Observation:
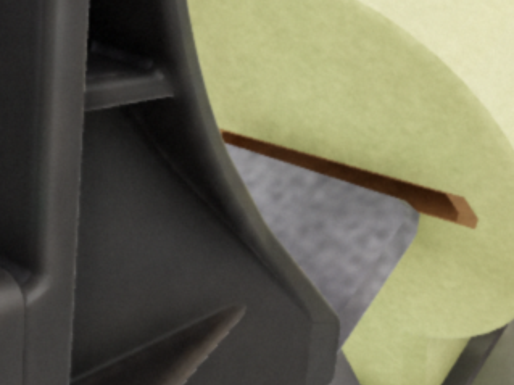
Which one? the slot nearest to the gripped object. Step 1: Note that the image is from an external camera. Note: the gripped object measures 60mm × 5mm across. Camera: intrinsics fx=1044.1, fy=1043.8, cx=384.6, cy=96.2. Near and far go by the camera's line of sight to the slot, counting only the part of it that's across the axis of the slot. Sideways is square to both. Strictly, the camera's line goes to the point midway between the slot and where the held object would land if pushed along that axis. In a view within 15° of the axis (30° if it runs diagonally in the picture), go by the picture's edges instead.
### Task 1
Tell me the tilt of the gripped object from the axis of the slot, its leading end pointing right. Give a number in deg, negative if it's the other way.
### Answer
-3
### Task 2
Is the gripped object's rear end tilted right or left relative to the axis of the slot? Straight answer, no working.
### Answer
right
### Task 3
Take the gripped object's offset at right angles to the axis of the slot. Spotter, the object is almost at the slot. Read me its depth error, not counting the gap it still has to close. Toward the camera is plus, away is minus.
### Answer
+4.6 mm
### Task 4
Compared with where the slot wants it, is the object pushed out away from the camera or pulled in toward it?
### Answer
Pulled in
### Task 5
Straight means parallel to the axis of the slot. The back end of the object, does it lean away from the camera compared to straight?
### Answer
Yes
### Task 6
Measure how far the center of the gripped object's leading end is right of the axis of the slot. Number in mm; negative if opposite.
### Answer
-4.2
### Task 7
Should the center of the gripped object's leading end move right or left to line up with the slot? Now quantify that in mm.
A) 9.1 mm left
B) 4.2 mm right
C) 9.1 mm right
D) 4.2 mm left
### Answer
B
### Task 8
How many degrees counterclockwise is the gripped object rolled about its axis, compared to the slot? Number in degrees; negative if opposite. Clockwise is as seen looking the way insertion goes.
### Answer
-1
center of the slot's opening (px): (326, 172)
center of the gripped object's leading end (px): (303, 167)
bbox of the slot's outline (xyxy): [209, 126, 460, 223]
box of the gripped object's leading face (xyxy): [199, 132, 421, 206]
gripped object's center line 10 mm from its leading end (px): (274, 203)
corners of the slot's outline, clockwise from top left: (209, 126), (455, 196), (460, 223), (218, 151)
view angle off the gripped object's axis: 62 degrees
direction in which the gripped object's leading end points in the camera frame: [0.51, -0.66, 0.56]
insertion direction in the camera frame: [0.51, -0.59, 0.62]
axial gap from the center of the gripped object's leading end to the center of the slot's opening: 5.9 mm
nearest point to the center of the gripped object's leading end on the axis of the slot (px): (310, 190)
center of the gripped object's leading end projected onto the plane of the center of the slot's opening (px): (319, 149)
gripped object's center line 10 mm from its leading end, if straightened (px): (274, 200)
